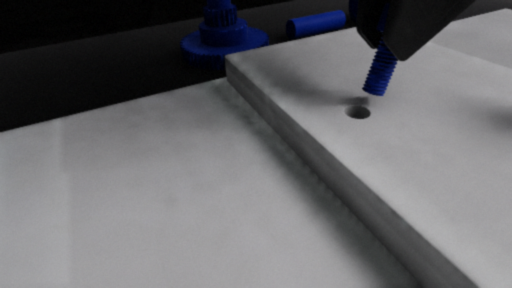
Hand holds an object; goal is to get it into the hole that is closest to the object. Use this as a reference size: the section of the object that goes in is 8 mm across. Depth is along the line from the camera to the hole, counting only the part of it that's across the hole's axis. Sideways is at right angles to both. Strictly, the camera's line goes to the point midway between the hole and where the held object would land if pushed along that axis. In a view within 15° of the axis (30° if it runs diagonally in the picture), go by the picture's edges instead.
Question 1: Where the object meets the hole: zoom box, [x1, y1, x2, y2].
[310, 40, 420, 150]
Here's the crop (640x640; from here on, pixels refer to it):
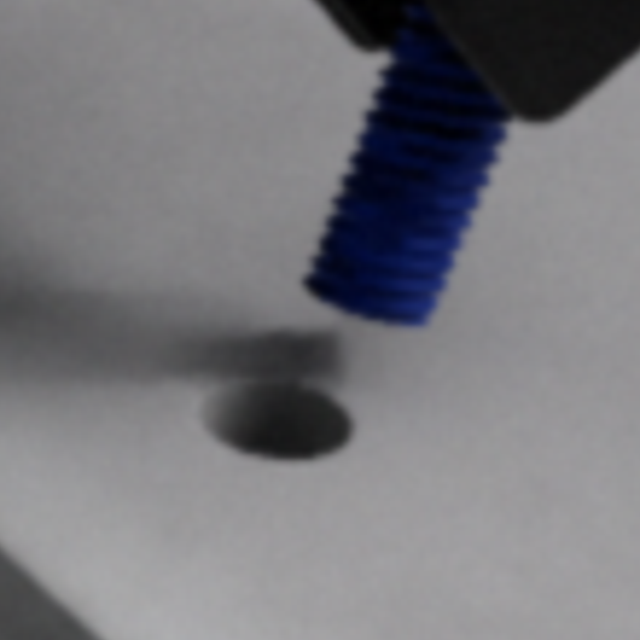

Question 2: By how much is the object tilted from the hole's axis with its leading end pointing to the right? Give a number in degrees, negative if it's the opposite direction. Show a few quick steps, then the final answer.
Leading end at [365, 303]
10 mm back along its center line: [427, 144]
If it were straight, that would be at [407, 152]
The difference has a component of 18.2 px to the right
At about 18.15 px/mm, that's 18.2 / 18.15 = 1.0 mm
Its top leans asin(1.0 / 10) = 6° that way, so its leading end points to the left
Answer: -6

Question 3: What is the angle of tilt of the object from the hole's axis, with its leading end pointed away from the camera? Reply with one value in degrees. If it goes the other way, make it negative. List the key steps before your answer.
If it were straight, the object would be seen about 63° from end-on
It's seen about 76° from end-on
Its top leans 76 - 63 = 13° further from the camera, so its leading end points nearer to the camera
Answer: -13

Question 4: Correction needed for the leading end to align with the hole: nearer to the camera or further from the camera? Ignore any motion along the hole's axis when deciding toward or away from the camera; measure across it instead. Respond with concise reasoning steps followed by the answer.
Leading end at [365, 303], hole at [273, 416]
Gap along the axis ≈ 4.5 mm
Pushed straight in, it lands at [348, 365]
Its miss has a component of 64.3 px further from the camera
Scale that way ≈ 8.12 px/mm
Offset = 64.3 / 8.12 = 7.9 mm
Answer: Nearer

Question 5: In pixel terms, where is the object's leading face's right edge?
[432, 321]

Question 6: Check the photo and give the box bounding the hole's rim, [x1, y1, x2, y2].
[198, 378, 350, 457]

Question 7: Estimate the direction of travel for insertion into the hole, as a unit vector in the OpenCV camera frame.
[0.03, 0.77, 0.64]

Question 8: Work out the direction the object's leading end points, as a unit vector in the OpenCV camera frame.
[-0.16, 0.86, 0.49]

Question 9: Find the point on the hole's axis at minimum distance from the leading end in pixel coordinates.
[289, 353]
